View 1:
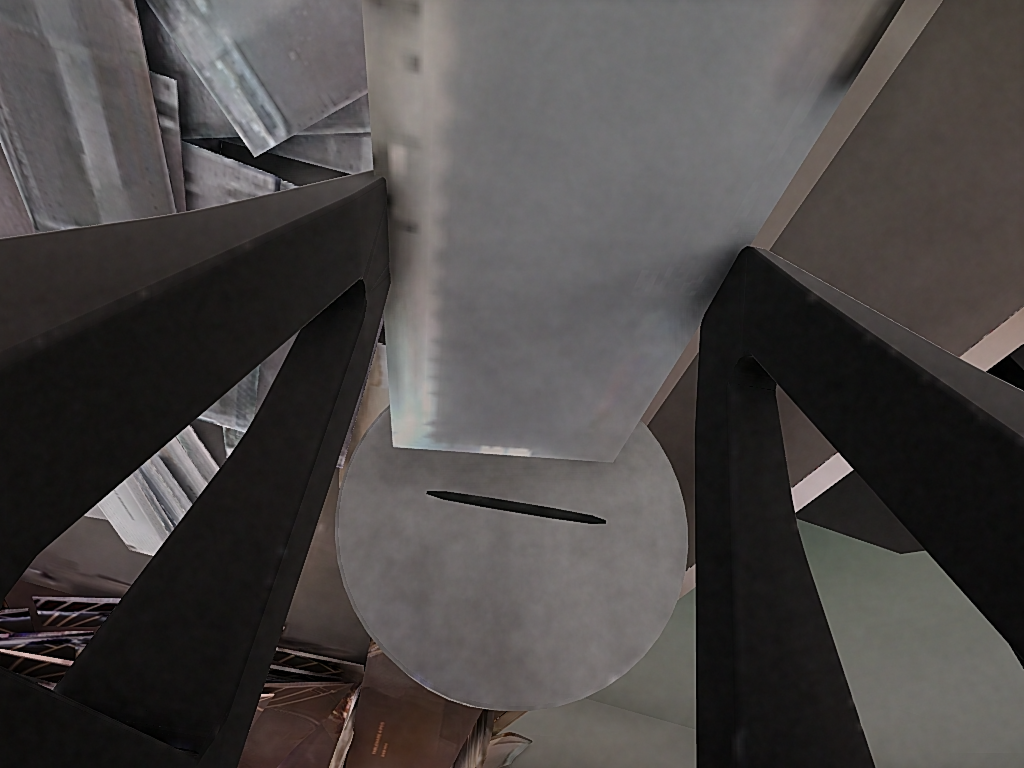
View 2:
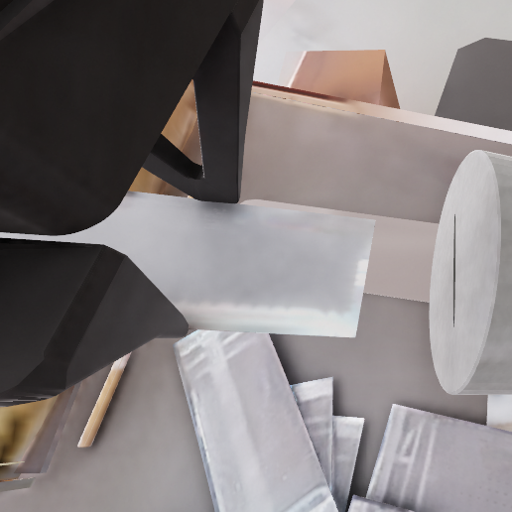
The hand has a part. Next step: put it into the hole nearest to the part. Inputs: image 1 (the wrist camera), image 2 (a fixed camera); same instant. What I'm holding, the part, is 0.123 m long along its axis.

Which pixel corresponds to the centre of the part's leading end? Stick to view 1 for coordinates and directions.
(505, 453)

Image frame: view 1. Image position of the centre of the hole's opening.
(516, 507)

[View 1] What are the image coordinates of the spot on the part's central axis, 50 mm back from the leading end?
(550, 292)

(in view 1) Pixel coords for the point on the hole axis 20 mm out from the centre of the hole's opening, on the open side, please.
(526, 481)

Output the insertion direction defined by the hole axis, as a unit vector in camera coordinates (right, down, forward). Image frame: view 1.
[-0.10, 0.50, 0.86]

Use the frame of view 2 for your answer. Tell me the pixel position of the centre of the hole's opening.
(454, 266)

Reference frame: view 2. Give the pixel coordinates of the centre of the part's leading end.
(366, 272)

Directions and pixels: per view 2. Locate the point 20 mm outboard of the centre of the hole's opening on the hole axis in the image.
(405, 260)

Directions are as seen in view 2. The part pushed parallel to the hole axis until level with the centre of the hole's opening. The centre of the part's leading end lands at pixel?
(454, 281)

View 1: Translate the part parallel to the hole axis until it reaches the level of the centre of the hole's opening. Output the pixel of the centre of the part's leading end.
(493, 502)

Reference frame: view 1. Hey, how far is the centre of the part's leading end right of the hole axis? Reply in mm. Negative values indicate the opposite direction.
-6.3

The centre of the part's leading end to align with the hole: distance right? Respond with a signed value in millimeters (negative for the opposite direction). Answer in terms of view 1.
6.3

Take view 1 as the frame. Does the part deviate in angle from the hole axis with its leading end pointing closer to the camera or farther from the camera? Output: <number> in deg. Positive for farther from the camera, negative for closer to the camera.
-5

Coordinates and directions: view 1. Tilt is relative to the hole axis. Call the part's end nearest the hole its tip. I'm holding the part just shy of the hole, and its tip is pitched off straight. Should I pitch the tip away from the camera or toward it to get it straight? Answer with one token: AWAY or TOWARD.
AWAY

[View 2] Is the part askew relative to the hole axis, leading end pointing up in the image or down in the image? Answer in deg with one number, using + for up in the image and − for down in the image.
1

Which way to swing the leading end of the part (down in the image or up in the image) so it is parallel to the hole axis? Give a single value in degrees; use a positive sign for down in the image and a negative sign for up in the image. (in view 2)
1

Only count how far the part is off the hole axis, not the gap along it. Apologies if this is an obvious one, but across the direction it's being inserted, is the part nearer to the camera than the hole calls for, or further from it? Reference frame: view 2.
nearer
